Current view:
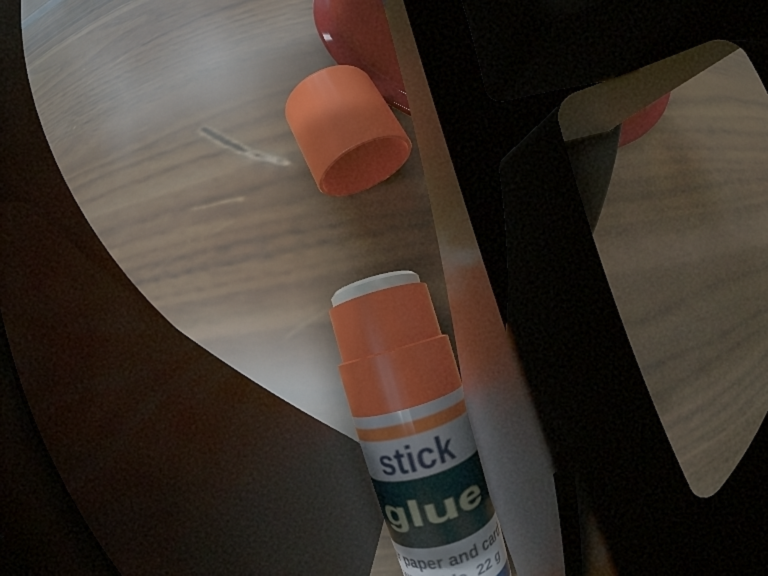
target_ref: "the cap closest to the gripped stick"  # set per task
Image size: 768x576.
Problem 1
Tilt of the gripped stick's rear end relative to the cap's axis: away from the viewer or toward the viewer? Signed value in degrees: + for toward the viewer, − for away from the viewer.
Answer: 1.3

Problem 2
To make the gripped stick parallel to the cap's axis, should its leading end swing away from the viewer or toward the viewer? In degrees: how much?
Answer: Toward, 1.3°

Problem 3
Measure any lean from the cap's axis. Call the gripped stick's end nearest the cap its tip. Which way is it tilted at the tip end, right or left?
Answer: right

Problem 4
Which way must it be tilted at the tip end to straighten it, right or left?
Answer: left
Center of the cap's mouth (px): (366, 167)
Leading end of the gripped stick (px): (373, 284)
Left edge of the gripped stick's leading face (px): (331, 297)
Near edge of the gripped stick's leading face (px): (366, 277)
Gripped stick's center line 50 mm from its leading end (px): (432, 487)
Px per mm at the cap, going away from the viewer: 1.7
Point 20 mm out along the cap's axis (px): (402, 235)
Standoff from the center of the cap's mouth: 28 mm
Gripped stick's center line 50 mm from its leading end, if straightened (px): (467, 473)
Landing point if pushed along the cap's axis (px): (326, 186)
